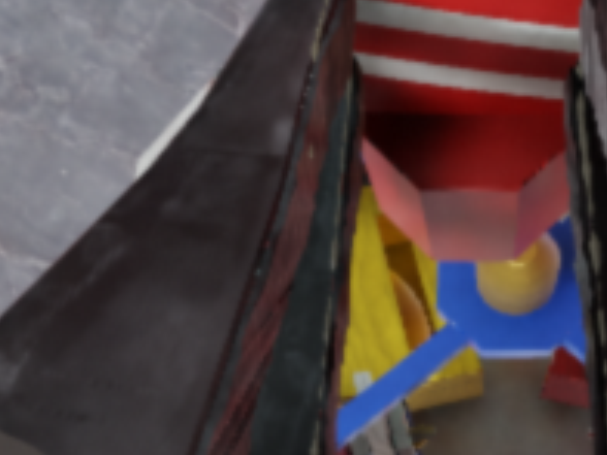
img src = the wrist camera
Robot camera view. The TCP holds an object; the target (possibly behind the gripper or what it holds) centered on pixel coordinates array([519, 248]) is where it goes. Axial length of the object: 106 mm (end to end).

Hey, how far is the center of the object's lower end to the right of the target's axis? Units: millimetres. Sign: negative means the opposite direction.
-8
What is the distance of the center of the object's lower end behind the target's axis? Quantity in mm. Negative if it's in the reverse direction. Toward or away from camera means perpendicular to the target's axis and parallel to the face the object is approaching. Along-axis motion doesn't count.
-6
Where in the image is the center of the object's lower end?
[474, 177]
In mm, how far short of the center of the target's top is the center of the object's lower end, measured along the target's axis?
59 mm
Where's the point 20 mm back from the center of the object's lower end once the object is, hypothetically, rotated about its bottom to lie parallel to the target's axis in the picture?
[472, 125]
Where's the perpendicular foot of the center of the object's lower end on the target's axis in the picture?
[528, 141]
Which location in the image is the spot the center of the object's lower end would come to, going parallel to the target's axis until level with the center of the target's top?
[479, 276]
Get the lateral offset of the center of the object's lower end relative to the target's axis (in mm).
10
